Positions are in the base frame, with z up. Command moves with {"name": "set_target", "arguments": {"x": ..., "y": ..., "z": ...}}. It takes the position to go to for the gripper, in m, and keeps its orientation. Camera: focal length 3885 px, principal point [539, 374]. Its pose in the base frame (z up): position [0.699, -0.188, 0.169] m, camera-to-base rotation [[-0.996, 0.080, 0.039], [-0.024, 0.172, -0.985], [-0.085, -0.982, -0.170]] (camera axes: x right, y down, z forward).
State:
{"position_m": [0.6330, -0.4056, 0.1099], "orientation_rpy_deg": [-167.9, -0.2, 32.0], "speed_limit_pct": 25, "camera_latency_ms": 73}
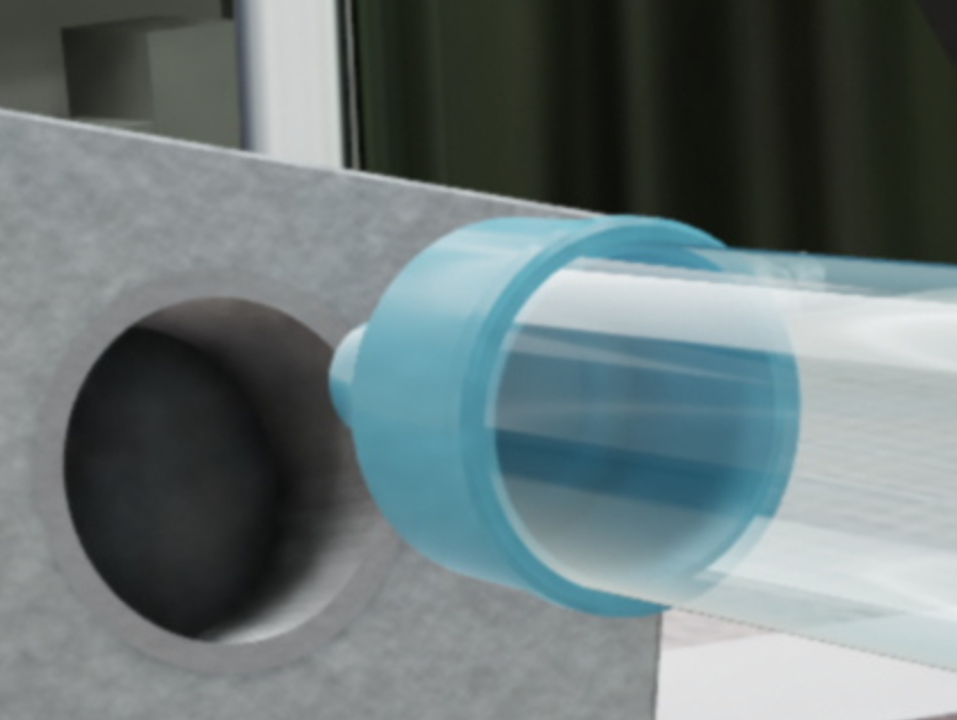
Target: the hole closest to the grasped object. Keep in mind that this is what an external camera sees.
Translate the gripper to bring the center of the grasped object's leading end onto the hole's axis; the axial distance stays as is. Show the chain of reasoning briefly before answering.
Now at [0.6330, -0.4056, 0.1099]
Move by [0.0043, 0.0041, -0.0057]
x: 0.6330 + 0.0043 = 0.6373
y: -0.4056 + 0.0041 = -0.4015
z: 0.1099 - 0.0057 = 0.1042
Answer: {"name": "set_target", "arguments": {"x": 0.6373, "y": -0.4015, "z": 0.1042}}
